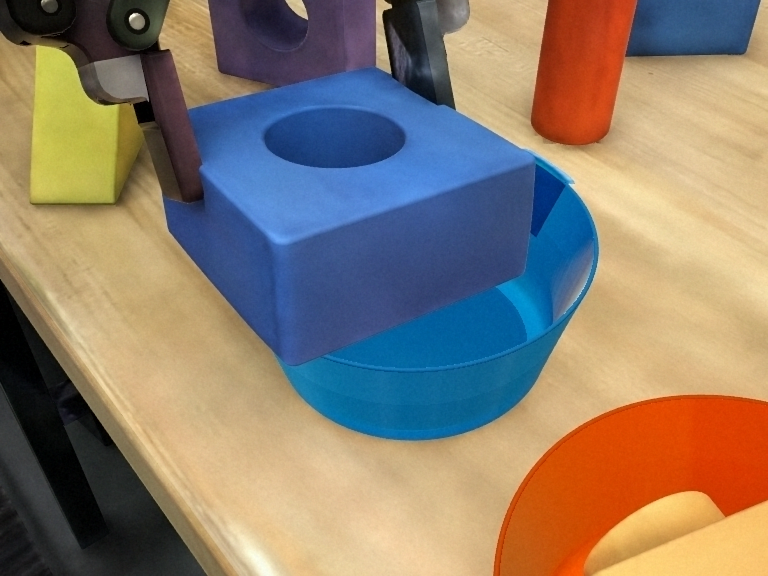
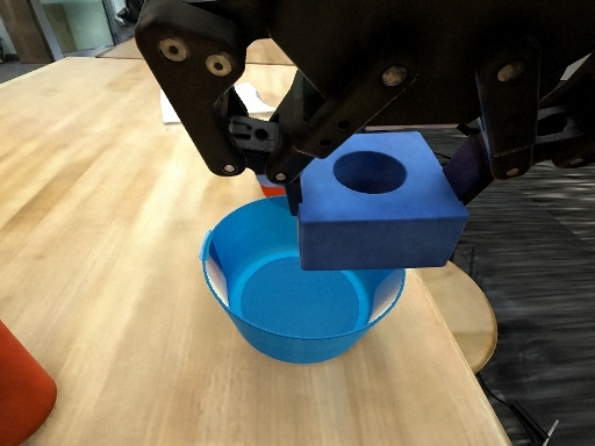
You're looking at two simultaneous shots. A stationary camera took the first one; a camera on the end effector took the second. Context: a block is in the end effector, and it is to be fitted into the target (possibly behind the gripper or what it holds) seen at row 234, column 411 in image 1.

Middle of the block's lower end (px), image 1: [341, 253]
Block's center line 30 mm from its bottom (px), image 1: [338, 160]
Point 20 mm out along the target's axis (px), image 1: [411, 184]
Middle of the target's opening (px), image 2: [305, 249]
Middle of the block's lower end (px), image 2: [360, 220]
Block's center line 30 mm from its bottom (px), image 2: [366, 180]
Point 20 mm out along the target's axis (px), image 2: [307, 223]
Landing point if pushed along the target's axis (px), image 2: [355, 239]
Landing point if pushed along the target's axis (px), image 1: [344, 292]
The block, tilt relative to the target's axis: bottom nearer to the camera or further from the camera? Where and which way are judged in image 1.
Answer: Nearer
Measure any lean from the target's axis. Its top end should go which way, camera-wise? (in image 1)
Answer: Toward the camera.
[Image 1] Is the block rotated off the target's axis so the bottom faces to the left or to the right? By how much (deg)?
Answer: Left, 1°
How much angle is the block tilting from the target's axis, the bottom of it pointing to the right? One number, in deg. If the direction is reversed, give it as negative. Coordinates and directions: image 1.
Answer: -1
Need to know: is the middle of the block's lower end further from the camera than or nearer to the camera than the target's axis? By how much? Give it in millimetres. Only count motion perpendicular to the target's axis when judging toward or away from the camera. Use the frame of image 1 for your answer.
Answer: Nearer, 26.7 mm
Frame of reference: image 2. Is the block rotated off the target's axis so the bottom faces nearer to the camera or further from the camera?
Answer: Further
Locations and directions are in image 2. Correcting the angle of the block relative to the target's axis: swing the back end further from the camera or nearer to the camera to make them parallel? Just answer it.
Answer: Further
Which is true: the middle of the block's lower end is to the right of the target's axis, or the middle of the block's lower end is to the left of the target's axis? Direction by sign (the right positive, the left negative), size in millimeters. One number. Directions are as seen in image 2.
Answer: +29.6
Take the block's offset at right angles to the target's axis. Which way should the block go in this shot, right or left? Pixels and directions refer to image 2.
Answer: It should go left.
